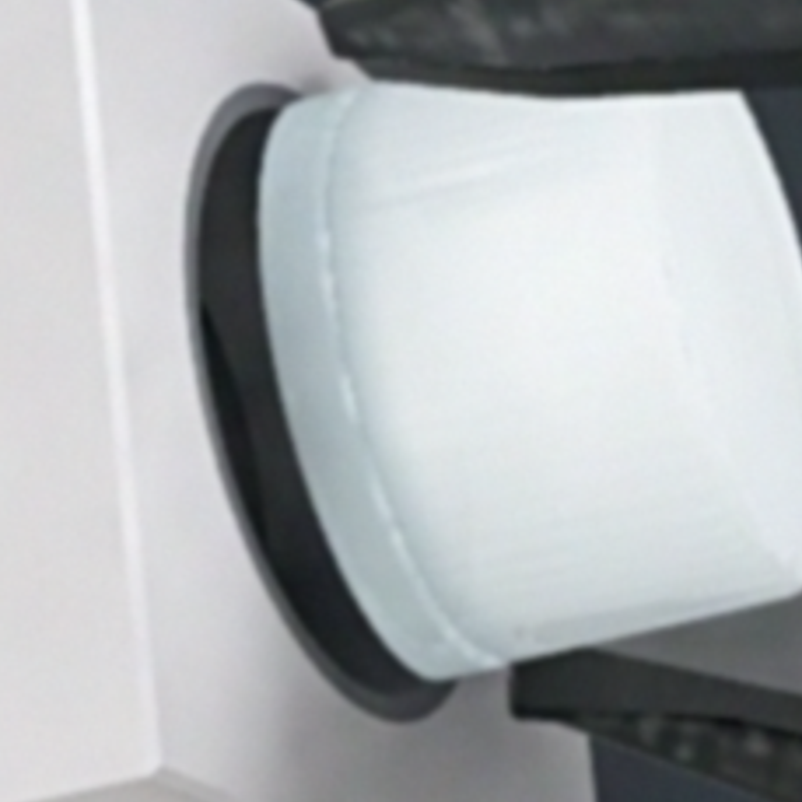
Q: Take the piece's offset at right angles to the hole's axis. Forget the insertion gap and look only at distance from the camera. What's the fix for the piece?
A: Move it away from the camera.
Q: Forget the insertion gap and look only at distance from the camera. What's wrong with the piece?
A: Too close to the camera.
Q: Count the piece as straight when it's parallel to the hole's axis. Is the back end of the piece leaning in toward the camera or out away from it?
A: away
